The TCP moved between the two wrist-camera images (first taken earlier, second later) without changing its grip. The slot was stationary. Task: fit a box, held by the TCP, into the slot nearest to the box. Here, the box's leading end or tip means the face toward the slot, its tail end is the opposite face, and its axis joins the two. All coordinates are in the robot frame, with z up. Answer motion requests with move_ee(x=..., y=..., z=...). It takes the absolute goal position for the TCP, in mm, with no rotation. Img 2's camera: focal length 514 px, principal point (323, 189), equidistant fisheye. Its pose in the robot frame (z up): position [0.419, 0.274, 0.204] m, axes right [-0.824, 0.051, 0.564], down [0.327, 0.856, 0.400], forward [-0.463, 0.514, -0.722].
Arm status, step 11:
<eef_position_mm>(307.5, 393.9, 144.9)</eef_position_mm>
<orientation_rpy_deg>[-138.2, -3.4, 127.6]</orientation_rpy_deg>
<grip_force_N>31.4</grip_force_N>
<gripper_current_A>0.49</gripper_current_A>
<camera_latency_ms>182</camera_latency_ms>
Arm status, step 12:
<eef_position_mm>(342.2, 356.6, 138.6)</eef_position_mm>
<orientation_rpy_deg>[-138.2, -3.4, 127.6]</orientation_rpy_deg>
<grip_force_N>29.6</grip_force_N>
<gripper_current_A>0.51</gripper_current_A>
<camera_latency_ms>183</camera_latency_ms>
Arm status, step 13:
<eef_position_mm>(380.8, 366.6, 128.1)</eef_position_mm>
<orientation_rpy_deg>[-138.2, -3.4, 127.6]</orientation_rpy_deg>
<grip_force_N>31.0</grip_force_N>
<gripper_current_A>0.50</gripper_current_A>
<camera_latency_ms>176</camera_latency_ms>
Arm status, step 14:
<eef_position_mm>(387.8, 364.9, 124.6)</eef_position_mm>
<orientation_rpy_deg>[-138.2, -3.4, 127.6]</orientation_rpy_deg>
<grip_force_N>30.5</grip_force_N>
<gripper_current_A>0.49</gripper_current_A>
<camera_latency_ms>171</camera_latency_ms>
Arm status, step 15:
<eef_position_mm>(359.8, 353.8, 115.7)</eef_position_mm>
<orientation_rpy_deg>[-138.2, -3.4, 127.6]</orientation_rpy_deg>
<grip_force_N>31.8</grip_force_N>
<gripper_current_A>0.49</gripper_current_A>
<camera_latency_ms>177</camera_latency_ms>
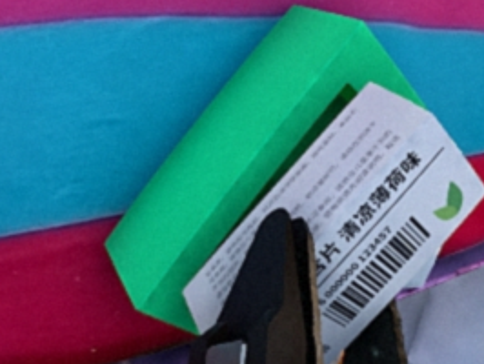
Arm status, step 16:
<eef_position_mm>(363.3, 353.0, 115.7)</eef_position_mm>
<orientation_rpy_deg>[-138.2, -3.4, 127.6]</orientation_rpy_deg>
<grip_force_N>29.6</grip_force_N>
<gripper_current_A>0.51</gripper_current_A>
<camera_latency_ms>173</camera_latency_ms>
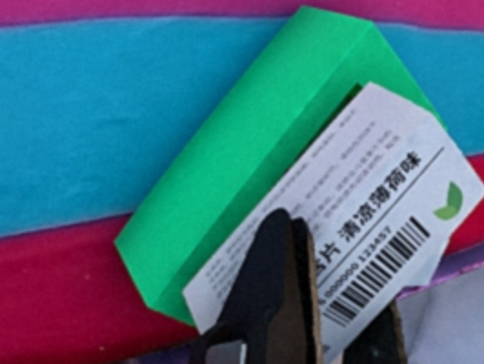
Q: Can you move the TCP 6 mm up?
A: move_ee(x=363.3, y=353.0, z=121.7)

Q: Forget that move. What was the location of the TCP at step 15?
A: (359.8, 353.8, 115.7)

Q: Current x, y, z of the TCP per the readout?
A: (363.3, 353.0, 115.7)
